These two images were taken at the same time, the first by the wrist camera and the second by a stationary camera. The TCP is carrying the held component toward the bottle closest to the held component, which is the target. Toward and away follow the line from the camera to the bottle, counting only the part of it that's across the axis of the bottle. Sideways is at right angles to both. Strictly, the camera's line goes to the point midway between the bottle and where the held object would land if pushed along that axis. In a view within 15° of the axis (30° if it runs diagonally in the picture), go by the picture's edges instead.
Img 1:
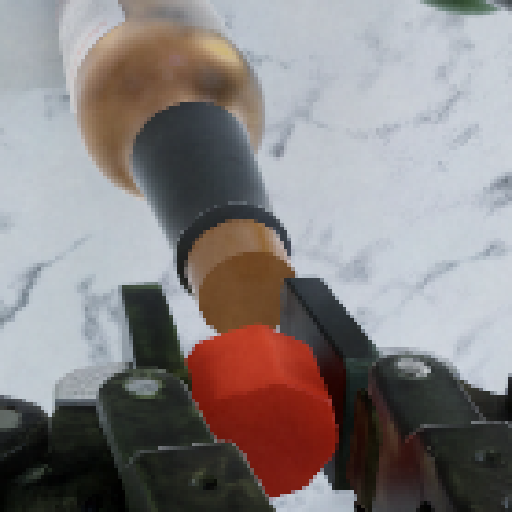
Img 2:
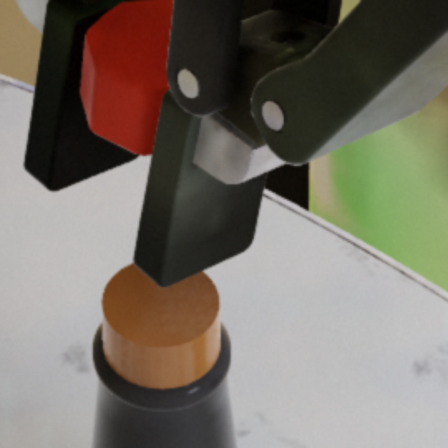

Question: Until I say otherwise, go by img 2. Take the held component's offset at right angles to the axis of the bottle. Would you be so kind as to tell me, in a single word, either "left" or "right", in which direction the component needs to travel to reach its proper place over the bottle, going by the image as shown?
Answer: right
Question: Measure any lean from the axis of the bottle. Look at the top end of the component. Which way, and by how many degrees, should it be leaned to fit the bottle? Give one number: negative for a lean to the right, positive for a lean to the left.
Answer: +3°
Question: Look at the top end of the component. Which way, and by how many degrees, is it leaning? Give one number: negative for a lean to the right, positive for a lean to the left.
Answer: -3°
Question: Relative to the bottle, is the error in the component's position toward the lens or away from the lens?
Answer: Away from the lens
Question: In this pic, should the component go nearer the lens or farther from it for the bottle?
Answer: Nearer
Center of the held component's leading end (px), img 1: [244, 390]
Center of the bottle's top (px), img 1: [249, 296]
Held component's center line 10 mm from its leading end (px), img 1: [257, 428]
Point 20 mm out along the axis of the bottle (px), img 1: [273, 359]
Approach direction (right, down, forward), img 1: [-0.07, -0.57, 0.82]
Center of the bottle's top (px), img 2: [160, 301]
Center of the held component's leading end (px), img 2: [154, 105]
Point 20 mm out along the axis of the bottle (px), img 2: [160, 222]
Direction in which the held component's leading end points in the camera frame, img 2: [-0.11, 0.71, 0.70]
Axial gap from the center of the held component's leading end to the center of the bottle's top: 35.8 mm
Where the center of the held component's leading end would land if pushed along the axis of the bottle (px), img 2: [156, 251]
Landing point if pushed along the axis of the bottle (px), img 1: [203, 269]
